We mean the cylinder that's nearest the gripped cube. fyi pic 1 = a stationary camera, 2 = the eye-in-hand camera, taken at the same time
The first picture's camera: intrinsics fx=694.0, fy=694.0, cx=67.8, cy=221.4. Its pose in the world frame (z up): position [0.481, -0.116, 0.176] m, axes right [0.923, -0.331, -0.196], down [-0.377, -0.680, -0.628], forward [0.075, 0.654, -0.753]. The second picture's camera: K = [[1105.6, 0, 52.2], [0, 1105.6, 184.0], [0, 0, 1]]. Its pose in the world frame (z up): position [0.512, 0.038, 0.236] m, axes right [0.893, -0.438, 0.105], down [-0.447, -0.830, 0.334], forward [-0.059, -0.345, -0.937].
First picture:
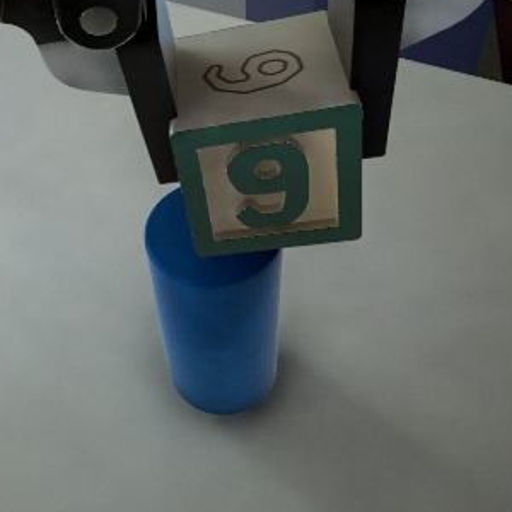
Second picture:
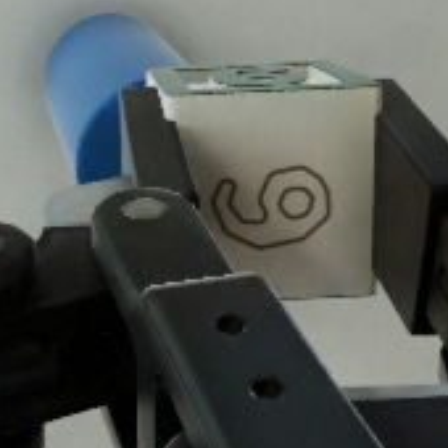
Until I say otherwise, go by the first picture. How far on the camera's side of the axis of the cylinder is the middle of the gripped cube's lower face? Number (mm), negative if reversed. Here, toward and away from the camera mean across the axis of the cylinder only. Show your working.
The first picture: leading end at [268, 194], cylinder at [211, 227]
The second picture: leading end at [236, 154], cylinder at [160, 161]
Let g be the gap along the axis, d the offset away from the first picture's camera, and s the offset to the right in the first picture
s ≈ 11.4 mm
In the first picture it looks 5.7 mm out along the axis: 0.62 g + 0.78 d - 0.05 s = 5.7
In the second picture it looks 5.6 mm out along the axis: 0.37 g - 0.77 d + 0.51 s = 5.6
Solving: g = 6.1 mm, d = 3.2 mm
Answer: -3.2

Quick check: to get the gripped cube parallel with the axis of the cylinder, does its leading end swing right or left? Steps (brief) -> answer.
Leading end at [268, 194]
30 mm back along its center line: [254, 68]
If it were straight, that would be at [272, 77]
The difference has a component of 17.2 px left
At about 6.1 px/mm, that's 17.2 / 6.1 = 2.8 mm
Its rear end leans asin(2.8 / 30) = 5° that way, so its leading end points right
Answer: Left

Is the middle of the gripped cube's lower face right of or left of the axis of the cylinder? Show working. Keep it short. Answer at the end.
Leading end at [268, 194], cylinder at [211, 227]
Gap along the axis ≈ 6.1 mm
Pushed straight on, it lands at [268, 214]
Its miss has a component of 56.5 px right
Scale that way ≈ 4.95 px/mm
Offset = 56.5 / 4.95 = 11.4 mm
Answer: Right

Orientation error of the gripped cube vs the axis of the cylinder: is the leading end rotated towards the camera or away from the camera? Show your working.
If it were straight, the gripped cube would be seen about 41° from end-on
It's seen about 47° from end-on
Its rear end leans 47 - 41 = 6° away from the camera, so its leading end points towards the camera
Answer: Towards
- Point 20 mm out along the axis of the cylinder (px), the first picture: [207, 160]
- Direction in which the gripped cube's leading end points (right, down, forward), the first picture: [0.27, 0.71, 0.66]
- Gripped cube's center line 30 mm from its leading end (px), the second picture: [275, 198]
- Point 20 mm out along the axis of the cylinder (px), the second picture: [185, 203]
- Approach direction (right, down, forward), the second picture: [-0.11, -0.33, 0.94]
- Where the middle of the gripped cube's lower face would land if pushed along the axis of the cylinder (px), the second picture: [227, 143]

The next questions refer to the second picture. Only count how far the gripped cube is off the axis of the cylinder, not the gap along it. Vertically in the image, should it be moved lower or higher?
Lower

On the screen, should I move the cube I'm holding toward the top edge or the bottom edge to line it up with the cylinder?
bottom
